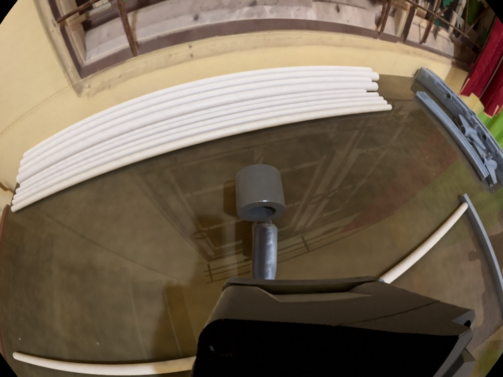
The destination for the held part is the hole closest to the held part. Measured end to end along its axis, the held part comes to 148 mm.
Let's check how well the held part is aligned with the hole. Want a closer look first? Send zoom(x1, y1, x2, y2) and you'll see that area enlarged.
zoom(210, 170, 340, 300)
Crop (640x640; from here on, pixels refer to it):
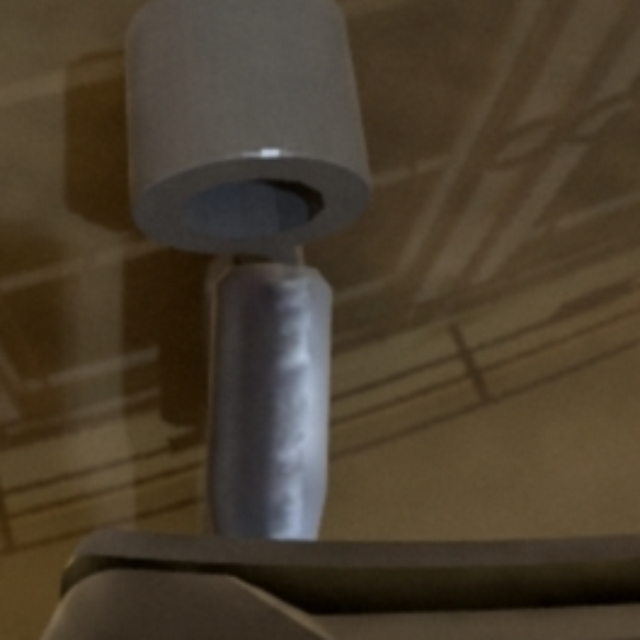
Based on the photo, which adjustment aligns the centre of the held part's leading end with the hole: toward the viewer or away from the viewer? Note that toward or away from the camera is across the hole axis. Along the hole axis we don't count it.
Toward
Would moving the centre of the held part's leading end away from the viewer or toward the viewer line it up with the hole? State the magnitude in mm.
Toward, 2.0 mm
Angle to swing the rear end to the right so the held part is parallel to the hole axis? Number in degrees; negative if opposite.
6
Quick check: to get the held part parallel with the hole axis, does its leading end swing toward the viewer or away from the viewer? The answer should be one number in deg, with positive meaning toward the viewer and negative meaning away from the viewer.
-13
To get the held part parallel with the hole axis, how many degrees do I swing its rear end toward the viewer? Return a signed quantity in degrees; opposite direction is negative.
13
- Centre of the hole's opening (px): (252, 210)
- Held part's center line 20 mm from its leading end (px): (269, 409)
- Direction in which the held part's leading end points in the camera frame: [0.03, -0.95, 0.30]
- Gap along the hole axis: 8.7 mm
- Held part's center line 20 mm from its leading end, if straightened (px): (285, 405)
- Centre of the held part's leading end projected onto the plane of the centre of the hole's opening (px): (266, 214)
